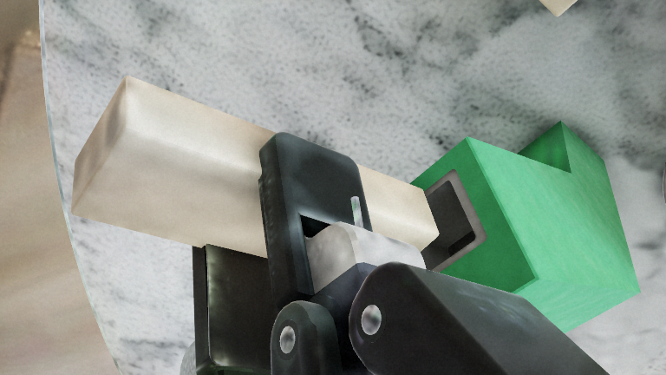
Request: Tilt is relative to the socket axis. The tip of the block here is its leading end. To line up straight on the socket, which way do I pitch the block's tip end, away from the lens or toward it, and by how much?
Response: Away from the lens, 9°

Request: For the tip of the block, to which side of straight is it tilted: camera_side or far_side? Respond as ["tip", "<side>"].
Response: ["tip", "camera_side"]

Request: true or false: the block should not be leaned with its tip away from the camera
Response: false

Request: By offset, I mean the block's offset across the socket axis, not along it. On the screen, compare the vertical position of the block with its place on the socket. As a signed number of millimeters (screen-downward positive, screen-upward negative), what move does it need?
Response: -2 mm

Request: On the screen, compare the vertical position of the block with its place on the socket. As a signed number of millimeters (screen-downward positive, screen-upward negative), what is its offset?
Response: +2 mm

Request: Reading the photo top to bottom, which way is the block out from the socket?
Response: Toward the bottom

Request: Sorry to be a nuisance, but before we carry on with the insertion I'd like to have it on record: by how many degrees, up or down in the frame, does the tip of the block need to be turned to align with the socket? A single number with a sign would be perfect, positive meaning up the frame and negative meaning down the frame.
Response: +7°

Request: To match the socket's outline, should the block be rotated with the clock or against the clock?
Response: with

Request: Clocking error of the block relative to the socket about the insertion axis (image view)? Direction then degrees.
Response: CCW 4 deg

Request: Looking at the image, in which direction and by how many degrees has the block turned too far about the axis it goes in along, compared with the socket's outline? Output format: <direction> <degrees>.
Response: counterclockwise 4

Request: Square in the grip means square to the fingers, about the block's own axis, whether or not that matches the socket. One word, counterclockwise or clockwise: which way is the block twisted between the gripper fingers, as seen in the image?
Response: counterclockwise

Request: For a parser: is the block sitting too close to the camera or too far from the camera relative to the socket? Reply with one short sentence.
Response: It is too far from the camera.
